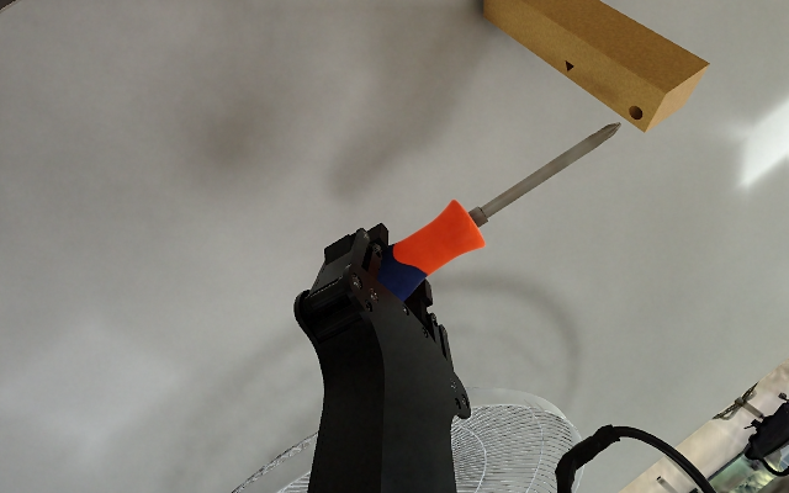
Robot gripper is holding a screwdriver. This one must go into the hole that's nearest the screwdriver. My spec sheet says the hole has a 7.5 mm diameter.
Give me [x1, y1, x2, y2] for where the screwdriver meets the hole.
[540, 80, 670, 210]
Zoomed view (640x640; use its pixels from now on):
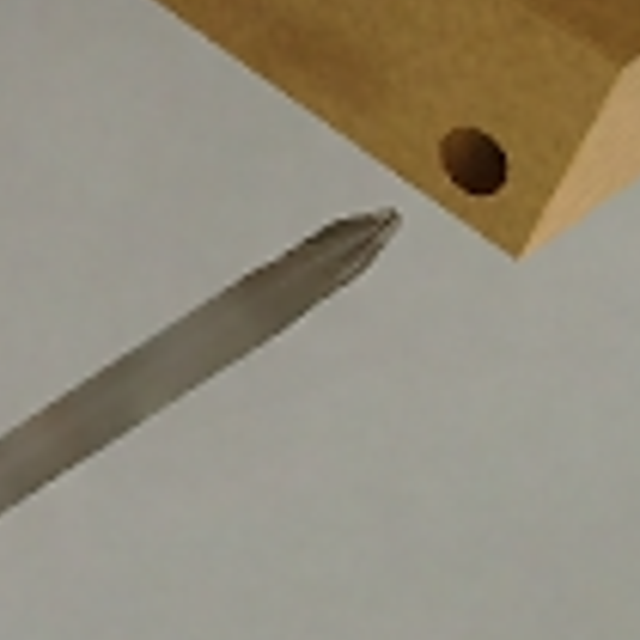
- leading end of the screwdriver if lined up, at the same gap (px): [392, 217]
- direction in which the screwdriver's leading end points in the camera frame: [0.81, -0.55, -0.19]
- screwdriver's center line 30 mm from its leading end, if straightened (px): [149, 386]
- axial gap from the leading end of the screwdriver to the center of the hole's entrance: 10.0 mm
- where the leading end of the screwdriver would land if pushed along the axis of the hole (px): [478, 159]
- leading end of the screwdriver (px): [396, 215]

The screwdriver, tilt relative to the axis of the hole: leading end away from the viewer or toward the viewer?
toward

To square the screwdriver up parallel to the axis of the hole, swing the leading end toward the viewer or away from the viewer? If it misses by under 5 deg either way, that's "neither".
away
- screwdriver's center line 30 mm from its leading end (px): [115, 400]
